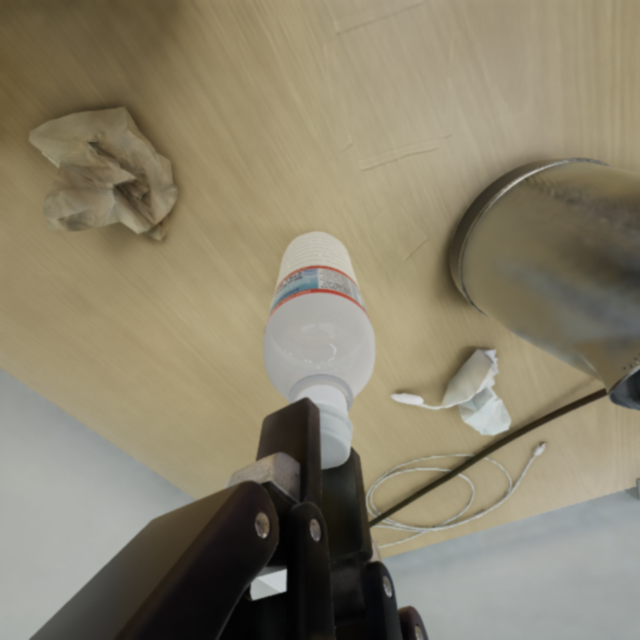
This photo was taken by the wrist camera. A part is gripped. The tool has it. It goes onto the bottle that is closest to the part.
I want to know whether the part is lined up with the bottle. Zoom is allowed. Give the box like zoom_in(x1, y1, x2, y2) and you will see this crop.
zoom_in(250, 380, 380, 510)
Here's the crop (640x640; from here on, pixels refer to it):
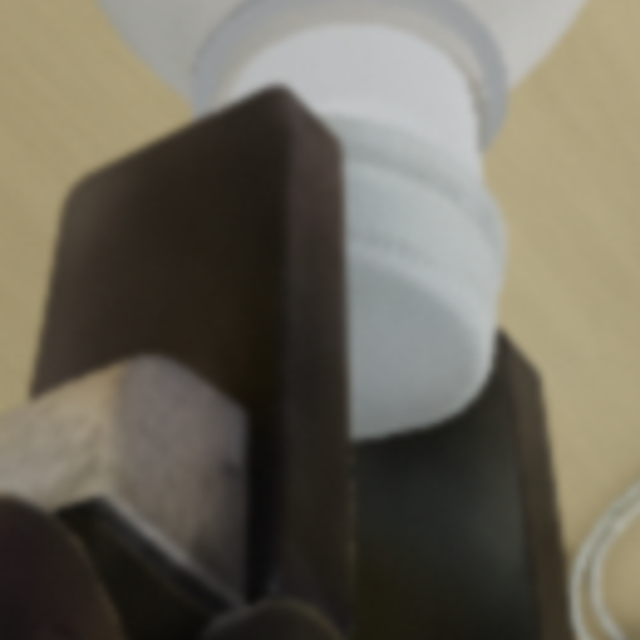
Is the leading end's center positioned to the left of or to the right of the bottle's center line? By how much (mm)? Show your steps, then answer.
Leading end at (336, 224), bottle at (353, 194)
Gap along the axis ≈ 3.2 mm
Pushed straight on, it lands at (335, 194)
Its miss has a component of 17.6 px left
Scale that way ≈ 11.73 px/mm
Offset = 17.6 / 11.73 = 1.5 mm
Final answer: Left, 1.5 mm
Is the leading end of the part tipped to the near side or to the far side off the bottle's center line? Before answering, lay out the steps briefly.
If it were straight, the part would be seen about 50° from end-on
It's seen about 55° from end-on
Its back end leans 55 - 50 = 5° to the far side, so its leading end points to the near side
Final answer: Near side
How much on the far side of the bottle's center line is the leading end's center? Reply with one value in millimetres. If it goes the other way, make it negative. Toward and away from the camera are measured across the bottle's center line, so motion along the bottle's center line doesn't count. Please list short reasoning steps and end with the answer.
Leading end at (336, 224), bottle at (353, 194)
Gap along the axis ≈ 3.2 mm
Pushed straight on, it lands at (335, 194)
Its miss has a component of 0.9 px to the near side
Scale that way ≈ 8.12 px/mm
Offset = 0.9 / 8.12 = 0.1 mm
Final answer: -0.1
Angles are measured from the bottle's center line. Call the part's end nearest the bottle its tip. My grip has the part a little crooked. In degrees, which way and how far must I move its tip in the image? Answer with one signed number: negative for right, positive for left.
9°
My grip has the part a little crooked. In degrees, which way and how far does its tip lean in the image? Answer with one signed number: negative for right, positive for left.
-9°
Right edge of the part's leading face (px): (505, 240)
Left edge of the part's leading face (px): (171, 208)
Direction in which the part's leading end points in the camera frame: [0.13, -0.57, 0.81]
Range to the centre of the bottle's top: 13.4 cm
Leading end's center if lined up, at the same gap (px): (354, 224)
